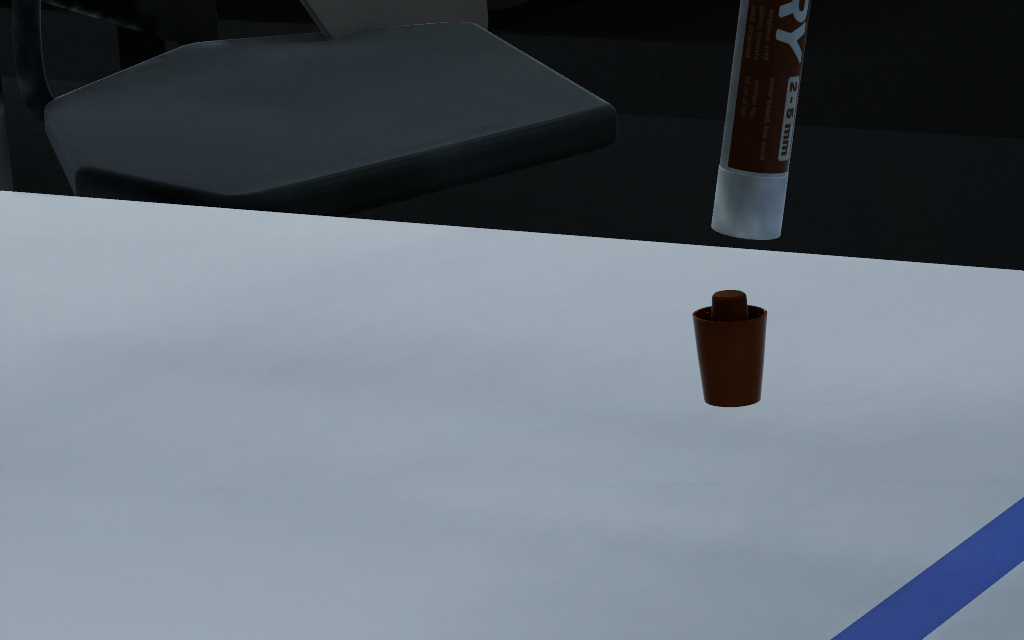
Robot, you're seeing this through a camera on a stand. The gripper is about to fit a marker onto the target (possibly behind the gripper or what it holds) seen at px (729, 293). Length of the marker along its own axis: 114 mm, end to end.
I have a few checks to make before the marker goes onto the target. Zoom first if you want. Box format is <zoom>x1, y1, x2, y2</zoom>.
<zoom>630, 110, 860, 340</zoom>
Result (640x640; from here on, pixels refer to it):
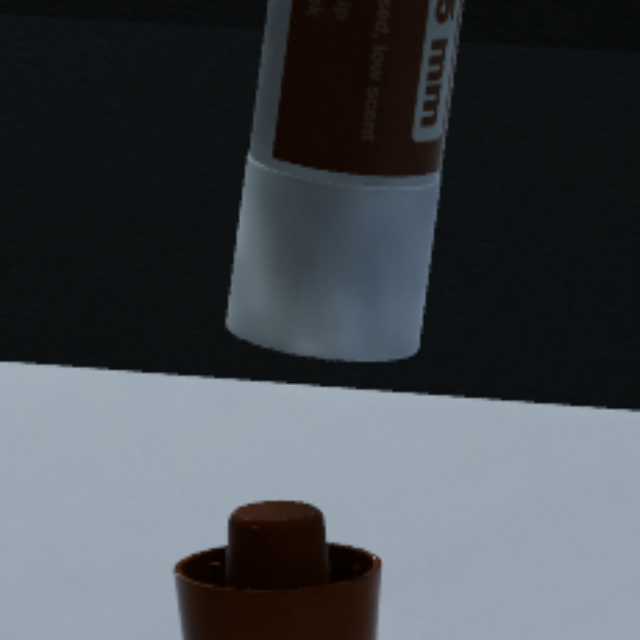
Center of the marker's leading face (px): x=321, y=338
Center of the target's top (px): x=275, y=509
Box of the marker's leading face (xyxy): [225, 314, 418, 362]
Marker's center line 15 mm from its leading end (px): x=342, y=179
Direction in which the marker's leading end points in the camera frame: [-0.11, 0.96, 0.24]
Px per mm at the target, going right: 10.9
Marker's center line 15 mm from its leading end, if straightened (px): x=317, y=178
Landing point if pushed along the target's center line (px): x=327, y=503
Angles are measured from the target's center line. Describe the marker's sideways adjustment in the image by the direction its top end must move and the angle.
Left, 9°
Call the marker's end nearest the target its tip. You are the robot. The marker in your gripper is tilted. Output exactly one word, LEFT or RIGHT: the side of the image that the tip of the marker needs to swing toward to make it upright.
RIGHT
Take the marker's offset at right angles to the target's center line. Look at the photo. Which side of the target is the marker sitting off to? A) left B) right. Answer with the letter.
B
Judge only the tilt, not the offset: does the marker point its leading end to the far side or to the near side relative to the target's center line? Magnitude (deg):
1° to the near side
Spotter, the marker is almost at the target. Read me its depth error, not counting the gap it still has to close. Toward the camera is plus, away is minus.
-2 mm
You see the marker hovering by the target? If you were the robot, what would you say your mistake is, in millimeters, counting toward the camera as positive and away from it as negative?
-2 mm
